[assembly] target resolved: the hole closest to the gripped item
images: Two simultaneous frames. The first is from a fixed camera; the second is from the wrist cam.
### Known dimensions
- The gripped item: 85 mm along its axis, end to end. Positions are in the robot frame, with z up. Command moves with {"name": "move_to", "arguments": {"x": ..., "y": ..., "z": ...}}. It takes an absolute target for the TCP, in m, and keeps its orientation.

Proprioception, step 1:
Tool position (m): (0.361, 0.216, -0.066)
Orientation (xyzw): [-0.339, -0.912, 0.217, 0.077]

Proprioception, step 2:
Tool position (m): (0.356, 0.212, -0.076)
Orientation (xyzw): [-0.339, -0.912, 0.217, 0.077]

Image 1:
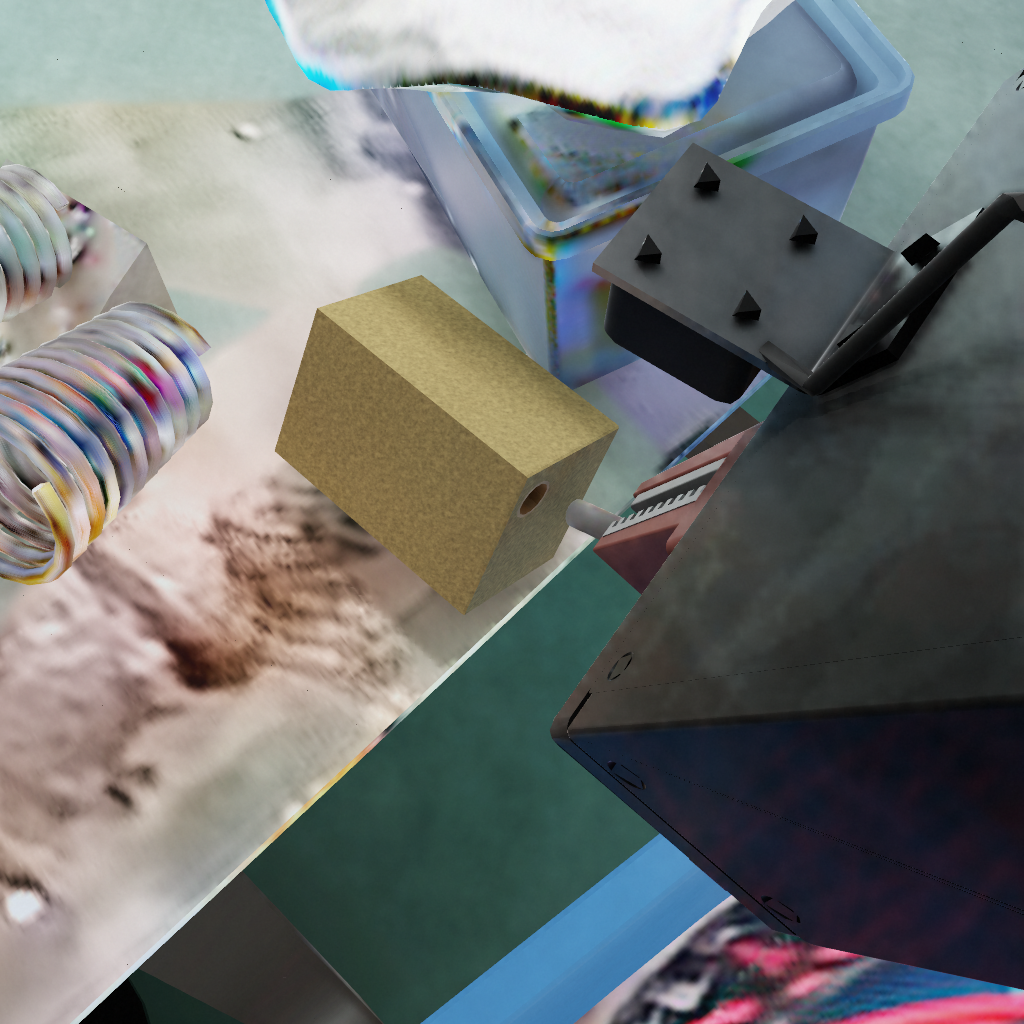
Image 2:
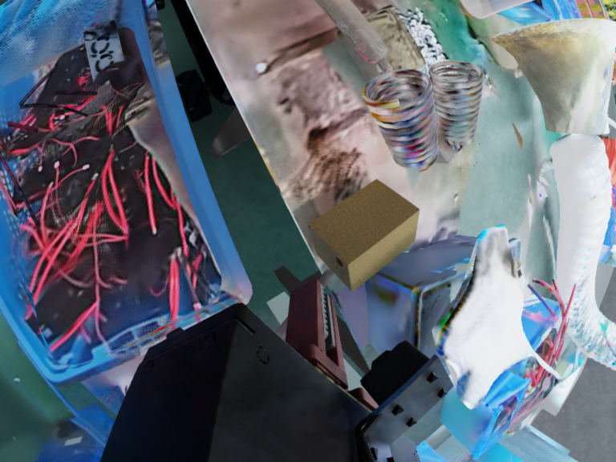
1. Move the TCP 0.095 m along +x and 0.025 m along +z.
{"name": "move_to", "arguments": {"x": 0.451, "y": 0.212, "z": -0.051}}
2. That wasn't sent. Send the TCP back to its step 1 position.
{"name": "move_to", "arguments": {"x": 0.361, "y": 0.216, "z": -0.066}}
